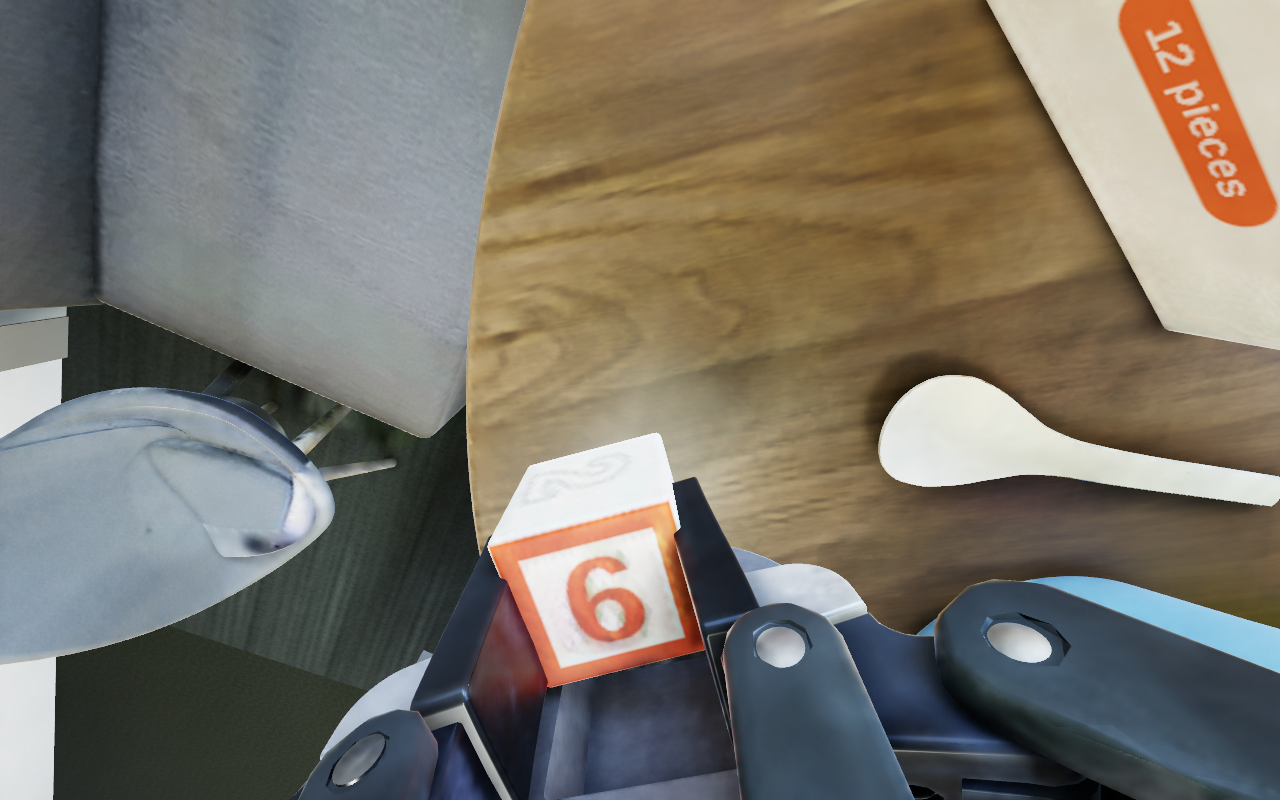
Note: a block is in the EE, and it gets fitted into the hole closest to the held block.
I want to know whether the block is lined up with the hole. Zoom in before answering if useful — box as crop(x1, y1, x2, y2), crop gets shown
crop(370, 340, 830, 800)
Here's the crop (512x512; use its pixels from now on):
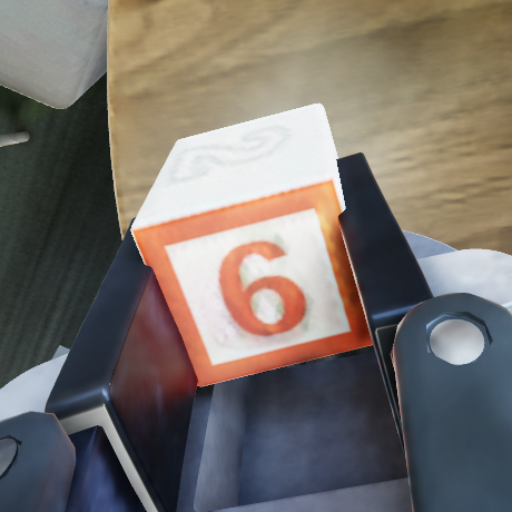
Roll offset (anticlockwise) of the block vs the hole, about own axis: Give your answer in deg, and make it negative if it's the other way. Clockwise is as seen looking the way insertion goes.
2.2
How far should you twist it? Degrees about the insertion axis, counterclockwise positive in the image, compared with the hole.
-2.2
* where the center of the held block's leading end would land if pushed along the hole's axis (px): (296, 320)
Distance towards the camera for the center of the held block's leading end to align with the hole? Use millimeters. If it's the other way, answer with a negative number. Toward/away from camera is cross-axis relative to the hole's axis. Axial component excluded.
12
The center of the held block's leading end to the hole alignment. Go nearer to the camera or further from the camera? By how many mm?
12 mm nearer
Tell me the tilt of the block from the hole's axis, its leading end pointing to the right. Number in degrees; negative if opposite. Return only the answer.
0.8
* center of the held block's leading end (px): (289, 298)
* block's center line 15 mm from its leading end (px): (266, 228)
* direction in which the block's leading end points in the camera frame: [0.26, 0.93, 0.26]
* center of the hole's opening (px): (313, 373)
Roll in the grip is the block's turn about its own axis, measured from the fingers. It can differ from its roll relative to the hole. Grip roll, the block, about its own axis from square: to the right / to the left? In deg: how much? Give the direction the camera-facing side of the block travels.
2.7 degrees left
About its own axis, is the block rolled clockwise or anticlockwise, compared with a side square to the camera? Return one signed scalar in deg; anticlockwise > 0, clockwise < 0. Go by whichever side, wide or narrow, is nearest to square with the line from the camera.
-12.6
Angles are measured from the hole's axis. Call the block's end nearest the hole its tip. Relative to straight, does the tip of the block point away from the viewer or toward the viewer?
toward
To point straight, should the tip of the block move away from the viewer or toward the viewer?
away
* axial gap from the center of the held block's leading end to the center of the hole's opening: 5 mm
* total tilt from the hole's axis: 4.1 degrees
